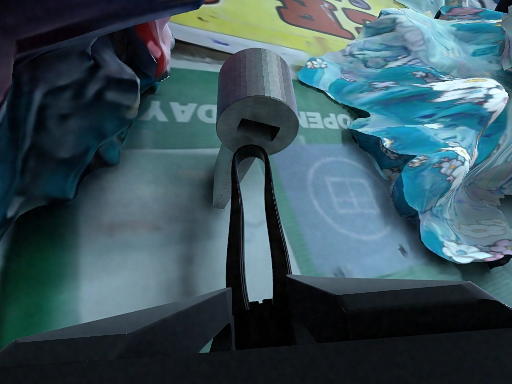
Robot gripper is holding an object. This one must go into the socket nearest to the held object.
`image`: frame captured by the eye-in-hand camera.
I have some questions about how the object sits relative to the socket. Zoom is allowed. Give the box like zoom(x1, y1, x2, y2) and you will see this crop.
zoom(170, 100, 340, 270)
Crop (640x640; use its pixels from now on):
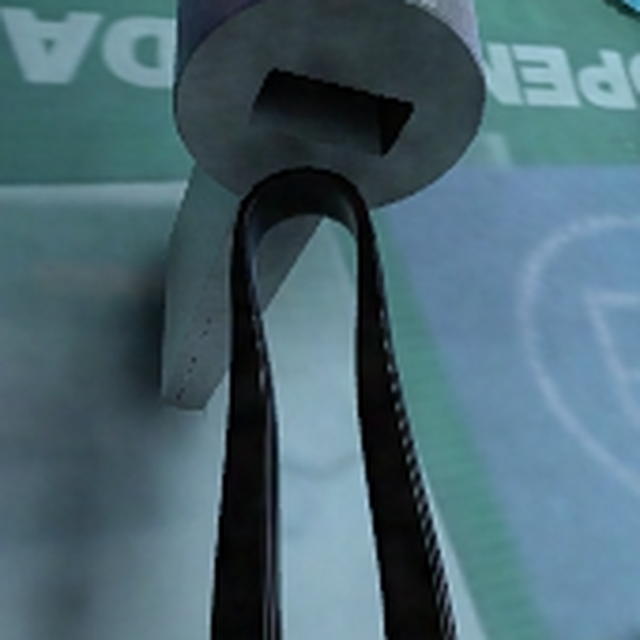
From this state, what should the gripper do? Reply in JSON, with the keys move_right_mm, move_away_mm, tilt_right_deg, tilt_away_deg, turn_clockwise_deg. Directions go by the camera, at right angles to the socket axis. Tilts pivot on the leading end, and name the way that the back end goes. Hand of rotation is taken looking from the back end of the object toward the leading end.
{"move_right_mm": 4.2, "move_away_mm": -9.3, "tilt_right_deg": -2, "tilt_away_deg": -3, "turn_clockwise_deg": 25}
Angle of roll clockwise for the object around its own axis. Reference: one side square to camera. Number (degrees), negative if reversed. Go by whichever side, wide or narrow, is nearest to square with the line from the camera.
-3
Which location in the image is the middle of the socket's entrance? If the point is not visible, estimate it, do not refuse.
[330, 114]
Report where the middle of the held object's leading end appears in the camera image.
[300, 186]
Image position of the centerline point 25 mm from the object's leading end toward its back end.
[313, 356]
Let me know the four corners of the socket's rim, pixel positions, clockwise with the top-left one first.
[269, 67], [417, 104], [386, 157], [244, 124]
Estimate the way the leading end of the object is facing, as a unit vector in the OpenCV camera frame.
[-0.07, -0.85, 0.53]
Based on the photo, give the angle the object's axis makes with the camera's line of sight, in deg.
50
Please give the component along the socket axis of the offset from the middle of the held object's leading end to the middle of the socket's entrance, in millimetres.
2.9
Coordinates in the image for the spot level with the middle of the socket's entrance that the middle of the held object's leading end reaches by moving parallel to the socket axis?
[299, 169]
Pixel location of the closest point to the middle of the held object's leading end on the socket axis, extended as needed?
[331, 131]
